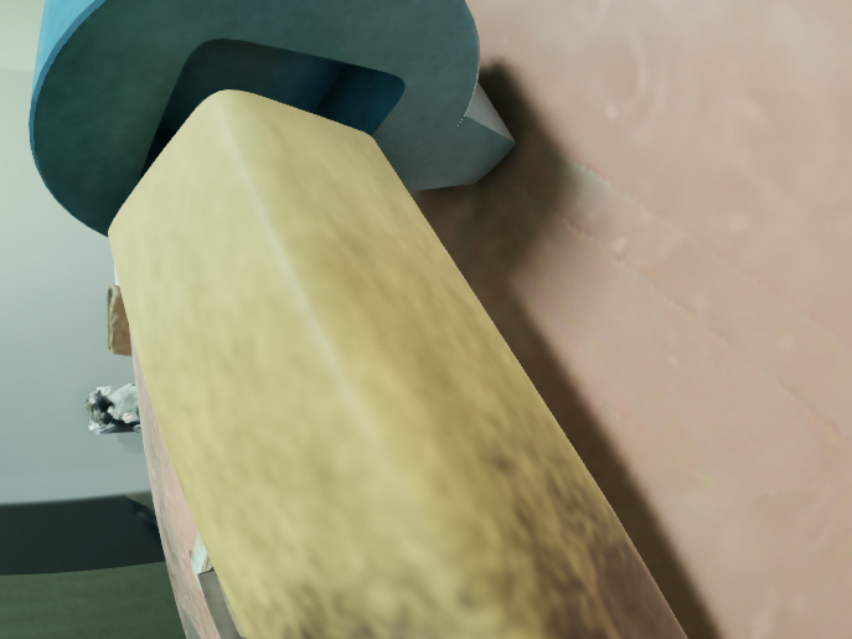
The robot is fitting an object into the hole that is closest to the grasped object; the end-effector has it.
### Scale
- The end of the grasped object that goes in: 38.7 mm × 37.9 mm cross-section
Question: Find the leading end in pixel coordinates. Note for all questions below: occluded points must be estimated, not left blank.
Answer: (239, 176)
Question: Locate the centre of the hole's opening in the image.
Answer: (268, 139)
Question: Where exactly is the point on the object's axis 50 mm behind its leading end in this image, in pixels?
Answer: (370, 458)
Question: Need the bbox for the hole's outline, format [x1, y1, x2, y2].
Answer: [132, 31, 416, 207]
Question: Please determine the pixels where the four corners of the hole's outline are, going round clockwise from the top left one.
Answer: (196, 31), (416, 78), (315, 207), (132, 199)
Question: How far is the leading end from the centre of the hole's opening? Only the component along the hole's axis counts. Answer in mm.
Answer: 4.8 mm
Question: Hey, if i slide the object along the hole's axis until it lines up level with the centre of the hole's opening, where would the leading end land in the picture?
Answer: (234, 154)
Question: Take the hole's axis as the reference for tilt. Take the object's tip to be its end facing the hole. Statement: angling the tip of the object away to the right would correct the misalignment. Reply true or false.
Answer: true
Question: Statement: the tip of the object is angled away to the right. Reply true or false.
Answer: false
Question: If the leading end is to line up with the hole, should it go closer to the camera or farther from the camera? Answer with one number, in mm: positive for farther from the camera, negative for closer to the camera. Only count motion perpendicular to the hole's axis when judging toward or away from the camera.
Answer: -1.6
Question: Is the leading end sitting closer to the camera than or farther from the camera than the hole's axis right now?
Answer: Farther
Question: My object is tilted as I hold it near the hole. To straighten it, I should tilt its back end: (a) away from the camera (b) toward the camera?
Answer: b
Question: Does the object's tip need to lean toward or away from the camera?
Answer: It needs to lean away from the camera.
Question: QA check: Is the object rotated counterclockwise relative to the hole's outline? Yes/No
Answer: No
